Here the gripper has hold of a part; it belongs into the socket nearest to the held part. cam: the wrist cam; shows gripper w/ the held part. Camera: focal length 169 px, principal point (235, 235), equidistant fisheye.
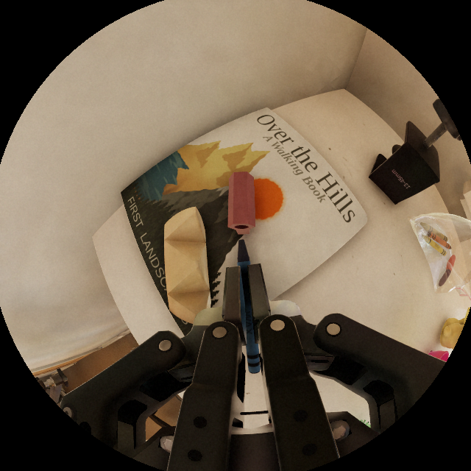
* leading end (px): (241, 239)
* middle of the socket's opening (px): (241, 227)
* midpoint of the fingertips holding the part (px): (245, 278)
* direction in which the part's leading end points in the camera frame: [-0.10, -0.98, 0.19]
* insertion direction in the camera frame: [0.01, -0.98, 0.20]
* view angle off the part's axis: 81°

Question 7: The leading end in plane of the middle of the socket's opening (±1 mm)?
no
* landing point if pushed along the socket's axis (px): (241, 226)
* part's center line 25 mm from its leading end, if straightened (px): (241, 282)

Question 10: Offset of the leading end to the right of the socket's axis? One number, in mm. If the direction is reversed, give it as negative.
0

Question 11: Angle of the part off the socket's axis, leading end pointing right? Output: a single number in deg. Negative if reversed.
-6

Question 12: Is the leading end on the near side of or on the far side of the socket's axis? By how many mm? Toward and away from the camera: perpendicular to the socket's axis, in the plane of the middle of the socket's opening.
Unclear from this view: probably between 9 mm to the near side and 2 mm to the far side. I'd look again from closer, or from another side.

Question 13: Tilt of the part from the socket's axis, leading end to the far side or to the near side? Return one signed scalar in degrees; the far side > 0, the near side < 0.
-1
